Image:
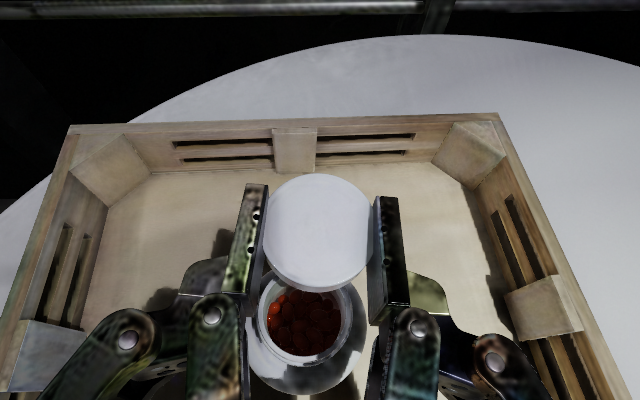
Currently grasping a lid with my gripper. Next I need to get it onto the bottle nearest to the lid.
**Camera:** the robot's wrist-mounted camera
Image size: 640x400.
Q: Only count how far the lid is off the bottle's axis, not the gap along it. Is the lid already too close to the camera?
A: No
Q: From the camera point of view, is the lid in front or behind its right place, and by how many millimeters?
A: Behind, 23 mm
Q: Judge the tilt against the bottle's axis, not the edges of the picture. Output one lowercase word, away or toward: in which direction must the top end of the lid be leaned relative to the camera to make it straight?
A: away
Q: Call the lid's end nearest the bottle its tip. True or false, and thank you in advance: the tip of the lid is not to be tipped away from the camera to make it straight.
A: True
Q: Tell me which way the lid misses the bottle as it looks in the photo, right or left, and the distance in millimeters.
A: Right, 2 millimeters
